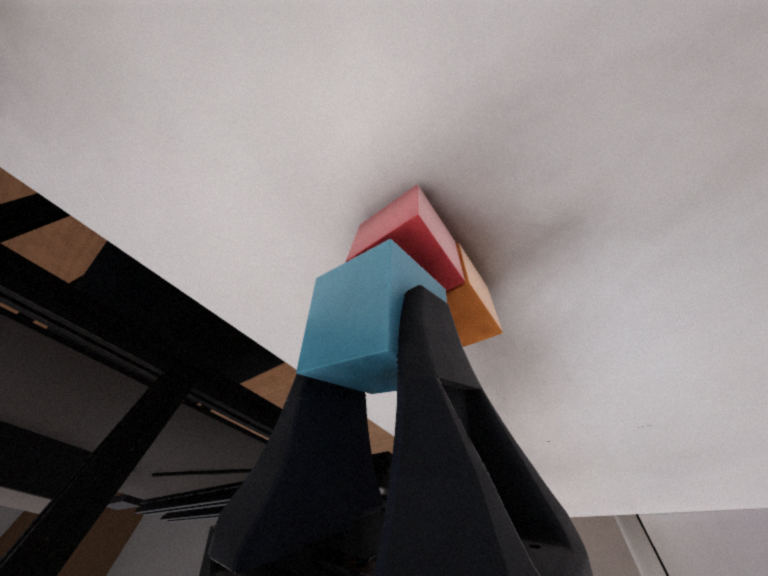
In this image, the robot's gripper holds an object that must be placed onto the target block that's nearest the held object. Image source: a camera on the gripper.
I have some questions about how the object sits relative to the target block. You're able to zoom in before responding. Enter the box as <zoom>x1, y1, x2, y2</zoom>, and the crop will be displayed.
<zoom>260, 150, 560, 450</zoom>
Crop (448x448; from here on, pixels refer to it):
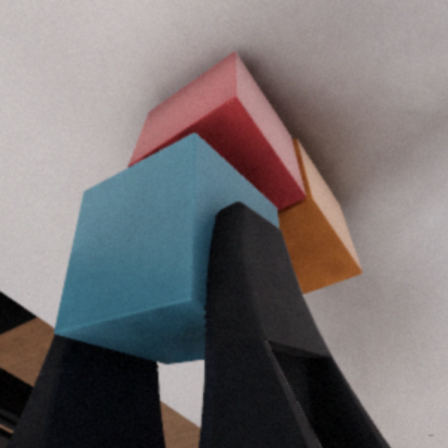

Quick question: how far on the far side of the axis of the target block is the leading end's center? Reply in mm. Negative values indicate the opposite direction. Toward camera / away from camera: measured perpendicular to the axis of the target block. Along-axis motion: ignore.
-0.3

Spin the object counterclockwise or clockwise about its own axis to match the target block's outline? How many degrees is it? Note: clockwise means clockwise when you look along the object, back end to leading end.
0°

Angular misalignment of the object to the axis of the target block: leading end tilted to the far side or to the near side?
near side

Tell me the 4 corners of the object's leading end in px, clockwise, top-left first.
(82, 190), (194, 130), (279, 206), (174, 243)

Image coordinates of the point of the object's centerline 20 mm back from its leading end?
(179, 262)

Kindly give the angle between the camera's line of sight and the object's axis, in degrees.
57

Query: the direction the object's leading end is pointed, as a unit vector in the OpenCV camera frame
[0.04, -0.85, 0.53]

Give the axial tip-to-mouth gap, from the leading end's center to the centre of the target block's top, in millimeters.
10.1

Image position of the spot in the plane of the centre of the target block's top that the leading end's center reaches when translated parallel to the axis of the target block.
(185, 179)

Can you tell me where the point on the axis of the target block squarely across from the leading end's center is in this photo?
(215, 203)
